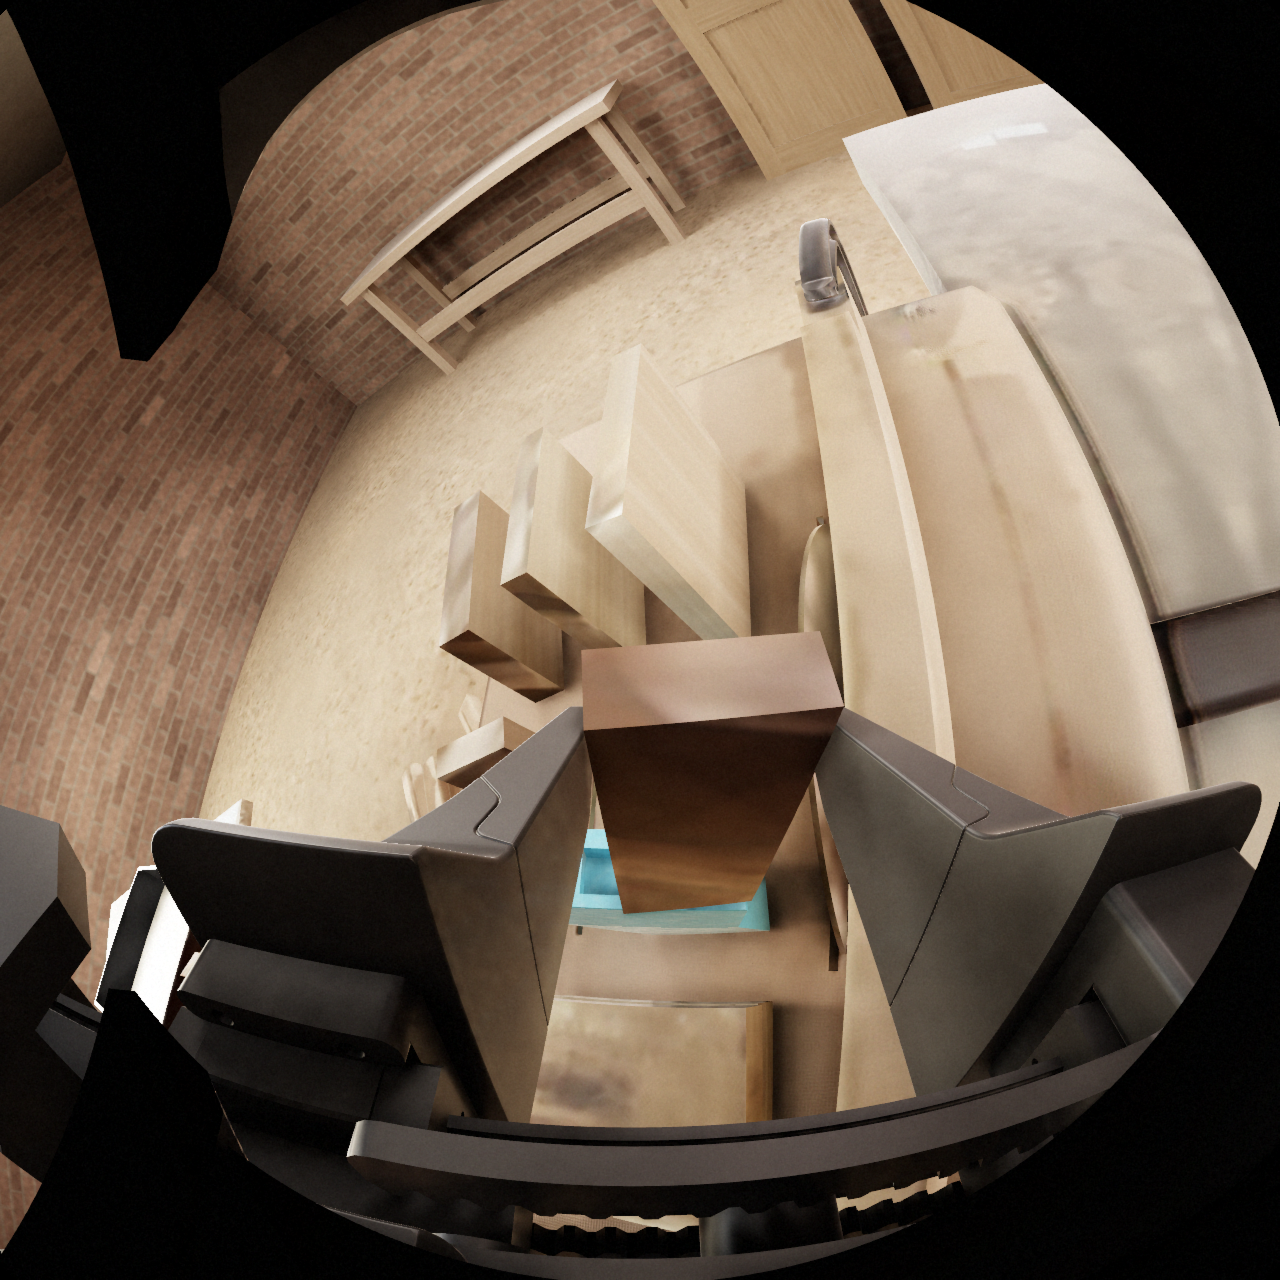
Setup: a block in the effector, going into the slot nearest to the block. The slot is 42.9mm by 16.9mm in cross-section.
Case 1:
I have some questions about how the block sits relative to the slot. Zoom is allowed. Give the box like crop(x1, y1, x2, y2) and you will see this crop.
crop(470, 640, 820, 990)
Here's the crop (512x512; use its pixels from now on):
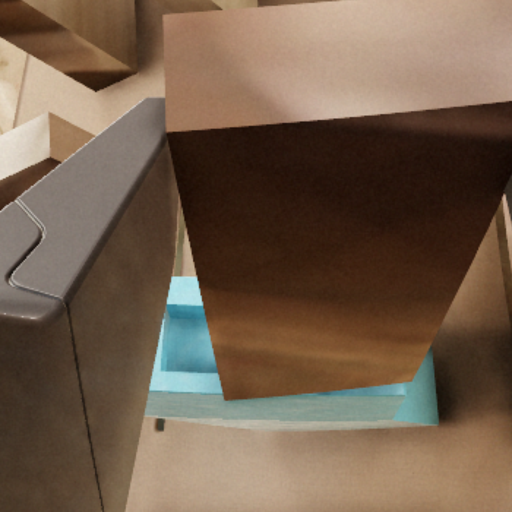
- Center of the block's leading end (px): (315, 359)
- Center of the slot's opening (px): (254, 340)
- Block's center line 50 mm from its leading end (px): (325, 280)
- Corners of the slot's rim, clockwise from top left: (165, 303), (346, 307), (346, 375), (160, 371)
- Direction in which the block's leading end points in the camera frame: [0.03, 0.63, 0.77]
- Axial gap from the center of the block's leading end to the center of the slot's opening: 0.48 cm
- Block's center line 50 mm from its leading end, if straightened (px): (326, 282)
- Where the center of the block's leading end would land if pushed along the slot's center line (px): (314, 364)
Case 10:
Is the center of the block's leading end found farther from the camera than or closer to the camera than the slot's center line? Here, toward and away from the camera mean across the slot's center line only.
Closer
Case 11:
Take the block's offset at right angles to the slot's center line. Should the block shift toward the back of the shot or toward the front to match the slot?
Toward the back
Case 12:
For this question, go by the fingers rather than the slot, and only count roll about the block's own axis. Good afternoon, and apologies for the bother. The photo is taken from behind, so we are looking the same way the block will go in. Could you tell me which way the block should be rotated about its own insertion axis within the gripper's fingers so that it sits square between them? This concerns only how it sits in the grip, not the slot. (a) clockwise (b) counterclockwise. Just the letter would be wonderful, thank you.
a
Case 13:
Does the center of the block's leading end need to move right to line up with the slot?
No
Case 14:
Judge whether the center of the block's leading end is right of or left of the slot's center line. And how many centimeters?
Right, 1.40 cm
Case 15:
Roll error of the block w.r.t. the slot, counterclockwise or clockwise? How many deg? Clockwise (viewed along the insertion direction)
Counterclockwise, 6 deg
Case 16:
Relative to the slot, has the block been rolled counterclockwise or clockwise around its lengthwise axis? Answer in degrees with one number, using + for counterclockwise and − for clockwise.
6
